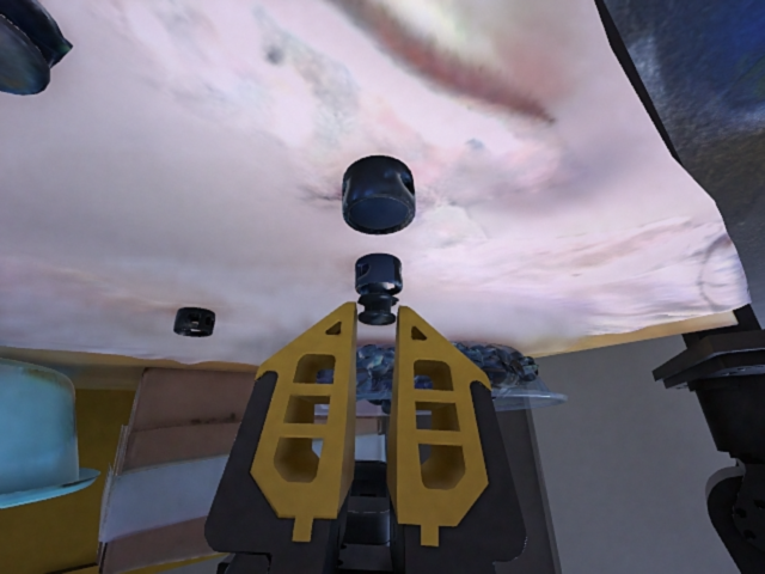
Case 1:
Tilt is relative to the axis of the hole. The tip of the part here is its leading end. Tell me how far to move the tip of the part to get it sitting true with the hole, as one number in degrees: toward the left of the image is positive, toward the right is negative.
4°

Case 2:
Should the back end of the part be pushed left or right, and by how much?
Right, 4°

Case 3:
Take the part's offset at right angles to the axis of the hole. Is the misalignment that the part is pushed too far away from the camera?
Yes
